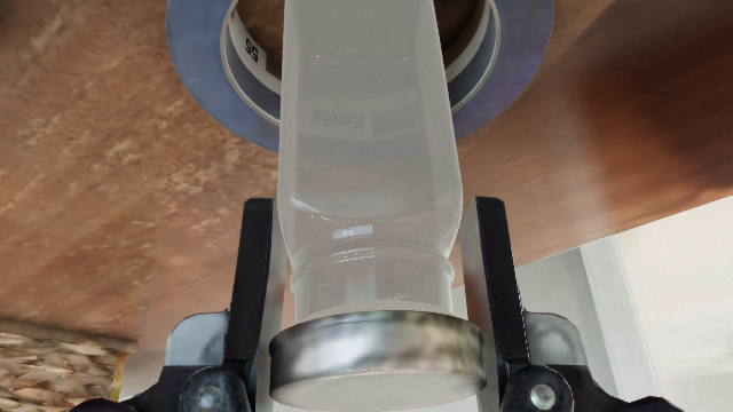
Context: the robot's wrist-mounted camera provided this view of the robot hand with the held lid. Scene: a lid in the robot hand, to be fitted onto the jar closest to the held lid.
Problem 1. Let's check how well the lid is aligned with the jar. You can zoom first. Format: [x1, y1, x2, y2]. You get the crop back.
[130, 62, 480, 412]
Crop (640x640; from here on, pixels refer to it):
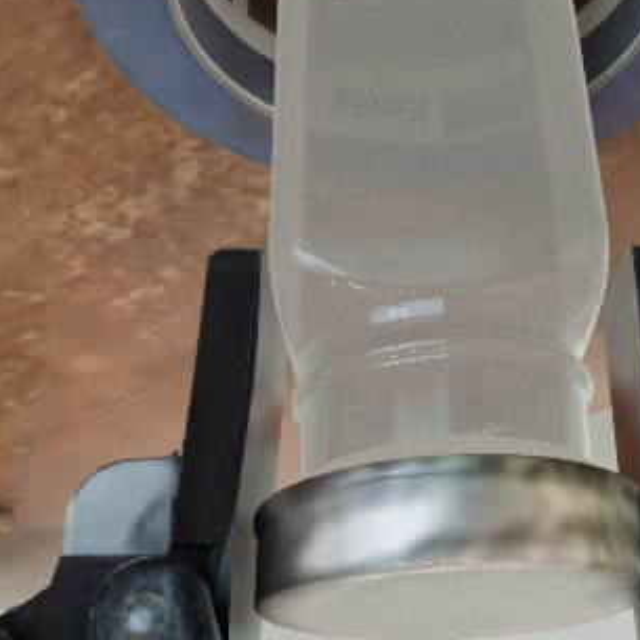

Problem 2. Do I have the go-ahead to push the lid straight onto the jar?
Not yet. Shift the lid 6 mm farther from the camera. Then guide it straight on.

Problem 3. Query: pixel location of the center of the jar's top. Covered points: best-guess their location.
(447, 488)

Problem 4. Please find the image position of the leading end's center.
(449, 514)

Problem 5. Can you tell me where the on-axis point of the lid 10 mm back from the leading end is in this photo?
(453, 603)

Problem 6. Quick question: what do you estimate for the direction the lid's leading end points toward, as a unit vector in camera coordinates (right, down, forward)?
[-0.04, -0.87, 0.50]

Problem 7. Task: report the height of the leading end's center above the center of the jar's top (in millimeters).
5 mm

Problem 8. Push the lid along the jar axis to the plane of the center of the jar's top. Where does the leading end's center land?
(447, 473)

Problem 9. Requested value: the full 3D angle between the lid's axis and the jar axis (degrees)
0°
